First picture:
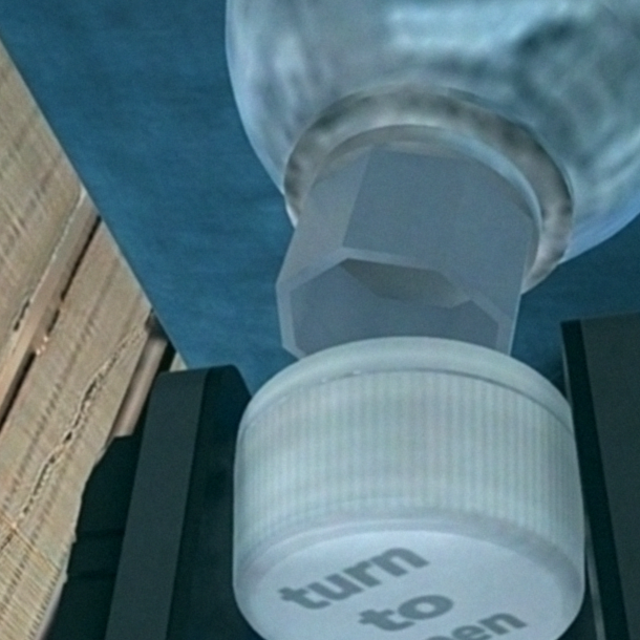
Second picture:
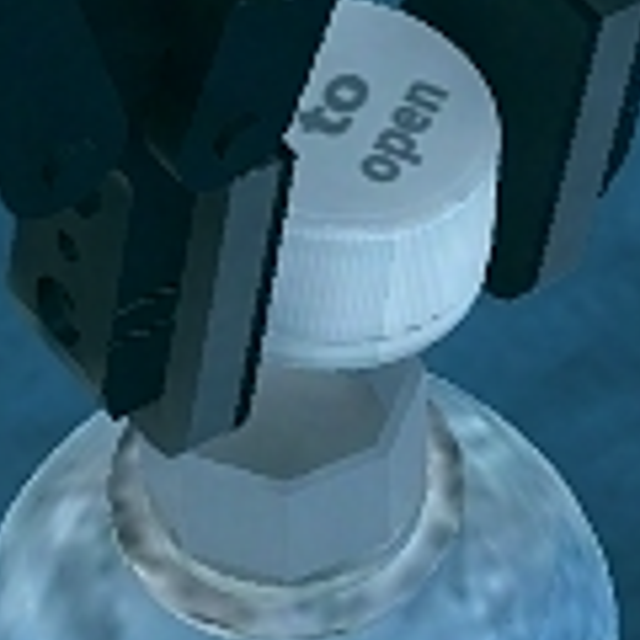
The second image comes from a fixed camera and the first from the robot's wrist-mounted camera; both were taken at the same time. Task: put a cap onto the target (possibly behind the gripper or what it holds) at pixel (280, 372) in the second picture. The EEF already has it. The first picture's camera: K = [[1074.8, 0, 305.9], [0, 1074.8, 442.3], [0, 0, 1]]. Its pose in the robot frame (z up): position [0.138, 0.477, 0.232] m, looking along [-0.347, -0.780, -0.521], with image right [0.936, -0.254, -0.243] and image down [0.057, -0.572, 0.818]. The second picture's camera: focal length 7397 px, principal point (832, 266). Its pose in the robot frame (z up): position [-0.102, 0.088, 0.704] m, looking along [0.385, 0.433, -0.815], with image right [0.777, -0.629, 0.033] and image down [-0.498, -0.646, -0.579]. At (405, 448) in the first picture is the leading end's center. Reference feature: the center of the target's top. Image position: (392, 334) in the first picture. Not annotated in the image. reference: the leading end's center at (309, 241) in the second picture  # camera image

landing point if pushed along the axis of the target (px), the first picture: (434, 327)

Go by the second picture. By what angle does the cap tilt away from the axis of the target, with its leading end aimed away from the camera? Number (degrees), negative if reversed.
-7.9
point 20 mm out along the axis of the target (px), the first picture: (348, 500)
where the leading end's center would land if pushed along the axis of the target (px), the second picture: (313, 337)
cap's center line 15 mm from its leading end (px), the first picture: (406, 591)

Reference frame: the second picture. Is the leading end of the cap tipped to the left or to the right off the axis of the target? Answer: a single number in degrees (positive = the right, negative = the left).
-8.8

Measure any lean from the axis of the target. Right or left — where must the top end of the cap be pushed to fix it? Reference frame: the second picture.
It must be pushed to the left.
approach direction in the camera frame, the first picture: [0.24, -0.82, 0.52]
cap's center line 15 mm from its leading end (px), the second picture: (331, 120)

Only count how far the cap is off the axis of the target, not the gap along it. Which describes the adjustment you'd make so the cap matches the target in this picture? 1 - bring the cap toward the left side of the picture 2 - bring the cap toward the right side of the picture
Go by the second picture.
1

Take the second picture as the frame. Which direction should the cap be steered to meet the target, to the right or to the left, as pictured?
It should be steered to the left.

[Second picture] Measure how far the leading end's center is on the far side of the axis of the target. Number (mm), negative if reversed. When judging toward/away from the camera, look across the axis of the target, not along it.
4

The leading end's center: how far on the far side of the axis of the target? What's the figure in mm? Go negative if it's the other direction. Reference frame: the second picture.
4
